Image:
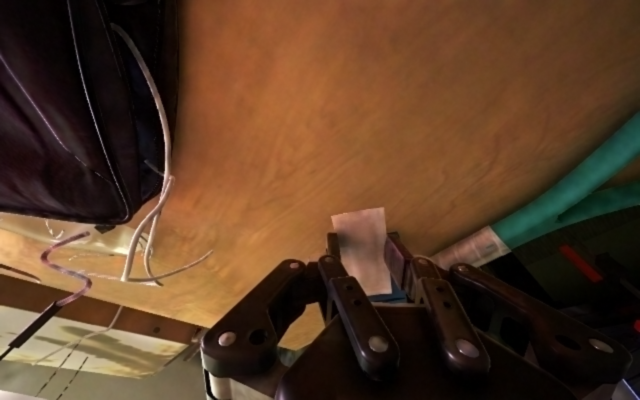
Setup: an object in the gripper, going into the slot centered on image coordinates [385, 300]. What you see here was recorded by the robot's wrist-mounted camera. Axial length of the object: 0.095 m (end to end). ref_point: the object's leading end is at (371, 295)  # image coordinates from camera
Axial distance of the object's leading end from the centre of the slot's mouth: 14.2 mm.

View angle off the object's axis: 33°
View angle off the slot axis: 25°
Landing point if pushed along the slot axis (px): (373, 302)
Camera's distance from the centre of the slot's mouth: 23.8 cm
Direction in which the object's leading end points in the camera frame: [0.22, 0.82, 0.53]
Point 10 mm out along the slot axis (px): (384, 295)
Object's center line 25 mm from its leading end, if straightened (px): (367, 280)

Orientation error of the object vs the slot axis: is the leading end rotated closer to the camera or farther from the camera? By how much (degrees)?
6° closer

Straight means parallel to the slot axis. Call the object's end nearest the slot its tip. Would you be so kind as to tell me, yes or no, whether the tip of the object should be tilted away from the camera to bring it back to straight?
Yes

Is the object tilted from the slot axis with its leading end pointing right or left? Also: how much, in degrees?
4° left
